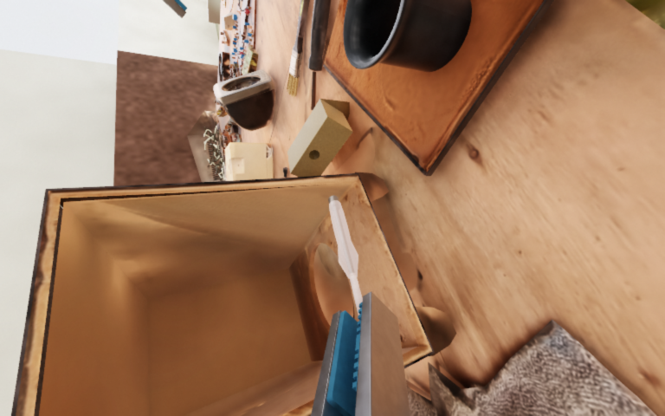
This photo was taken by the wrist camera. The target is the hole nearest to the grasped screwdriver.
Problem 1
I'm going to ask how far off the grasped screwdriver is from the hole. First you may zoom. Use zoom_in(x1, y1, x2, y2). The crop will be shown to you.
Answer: zoom_in(250, 120, 360, 230)
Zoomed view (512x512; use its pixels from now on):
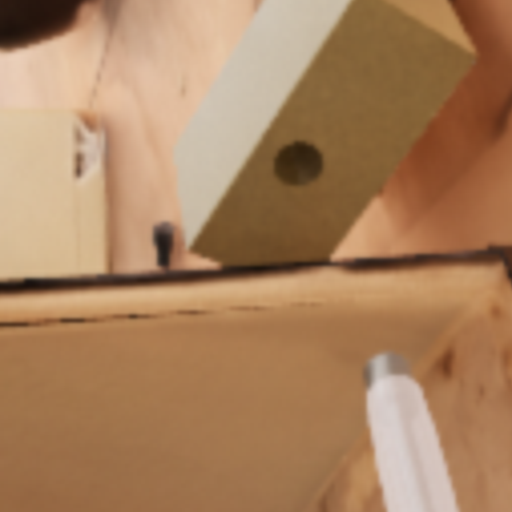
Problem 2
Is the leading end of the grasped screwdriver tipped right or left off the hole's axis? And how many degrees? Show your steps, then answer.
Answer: Leading end at (386, 370)
30 mm back along its center line: (416, 486)
If it were straight, that would be at (422, 488)
The difference has a component of 5.1 px left
At about 6.18 px/mm, that's 5.1 / 6.18 = 0.8 mm
Its rear end leans asin(0.8 / 30) = 2° that way, so its leading end points right
Final answer: Right, 2 deg
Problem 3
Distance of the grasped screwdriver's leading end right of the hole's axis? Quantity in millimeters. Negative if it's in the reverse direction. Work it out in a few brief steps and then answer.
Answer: Leading end at (386, 370), hole at (298, 164)
Gap along the axis ≈ 74.0 mm
Pushed straight in, it lands at (323, 158)
Its miss has a component of 25.9 px right
Scale that way ≈ 4.47 px/mm
Offset = 25.9 / 4.47 = 5.8 mm
Final answer: +5.8
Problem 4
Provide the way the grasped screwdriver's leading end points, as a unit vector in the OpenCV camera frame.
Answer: [-0.16, -0.65, 0.74]
